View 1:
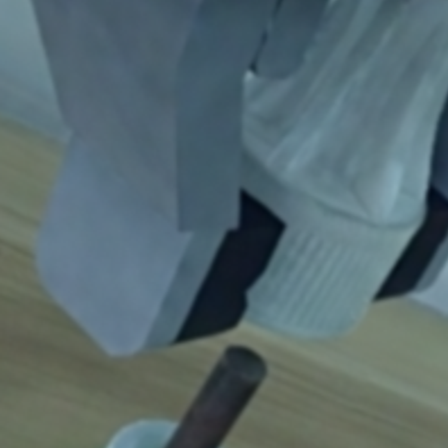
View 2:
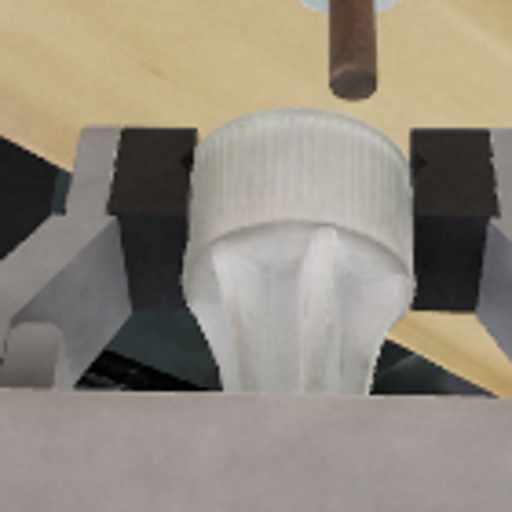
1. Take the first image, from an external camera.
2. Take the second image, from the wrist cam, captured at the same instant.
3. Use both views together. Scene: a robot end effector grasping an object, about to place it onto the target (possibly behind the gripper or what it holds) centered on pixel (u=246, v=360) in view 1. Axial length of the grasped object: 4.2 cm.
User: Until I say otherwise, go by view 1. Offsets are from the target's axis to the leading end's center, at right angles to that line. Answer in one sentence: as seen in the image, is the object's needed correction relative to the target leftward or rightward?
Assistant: Its needed correction is rightward.
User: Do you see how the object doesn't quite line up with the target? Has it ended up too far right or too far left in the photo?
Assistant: It's ended up too far left.
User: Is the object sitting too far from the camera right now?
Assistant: No
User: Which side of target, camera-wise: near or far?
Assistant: Near.
